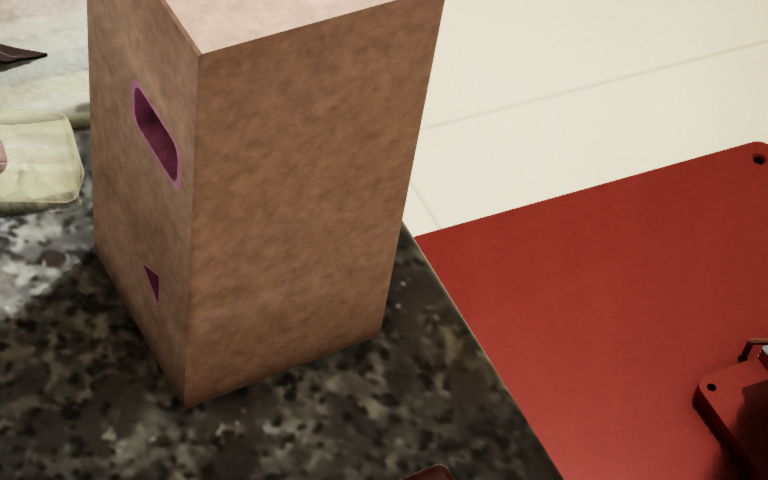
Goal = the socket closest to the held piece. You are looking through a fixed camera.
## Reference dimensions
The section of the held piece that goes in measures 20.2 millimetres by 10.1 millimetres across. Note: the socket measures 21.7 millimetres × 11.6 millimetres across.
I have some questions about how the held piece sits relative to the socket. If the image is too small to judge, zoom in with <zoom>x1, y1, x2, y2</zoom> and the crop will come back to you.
<zoom>0, 0, 240, 240</zoom>
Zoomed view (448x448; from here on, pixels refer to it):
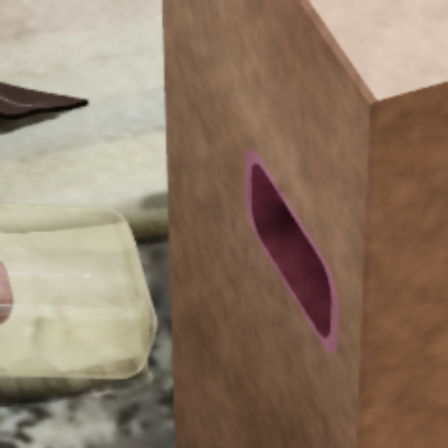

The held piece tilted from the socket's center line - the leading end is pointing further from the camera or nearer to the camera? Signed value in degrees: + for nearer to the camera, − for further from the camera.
-4

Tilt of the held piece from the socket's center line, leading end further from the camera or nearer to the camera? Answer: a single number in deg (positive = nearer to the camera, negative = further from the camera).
-4

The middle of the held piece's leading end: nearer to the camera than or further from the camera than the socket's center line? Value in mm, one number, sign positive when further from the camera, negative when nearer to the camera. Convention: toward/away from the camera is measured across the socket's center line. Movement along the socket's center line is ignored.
-2.7

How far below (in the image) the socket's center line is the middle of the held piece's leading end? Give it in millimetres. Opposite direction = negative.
-0.2

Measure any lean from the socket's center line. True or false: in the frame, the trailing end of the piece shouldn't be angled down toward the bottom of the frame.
False
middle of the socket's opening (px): (290, 250)
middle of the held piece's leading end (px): (138, 293)
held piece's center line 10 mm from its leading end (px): (47, 289)
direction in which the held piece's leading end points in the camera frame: [0.88, 0.01, 0.48]

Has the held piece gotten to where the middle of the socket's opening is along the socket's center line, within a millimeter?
no
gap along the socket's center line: 18.6 mm
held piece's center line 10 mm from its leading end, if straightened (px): (50, 319)
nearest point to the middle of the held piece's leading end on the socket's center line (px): (133, 296)
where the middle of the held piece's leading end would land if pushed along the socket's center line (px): (296, 246)
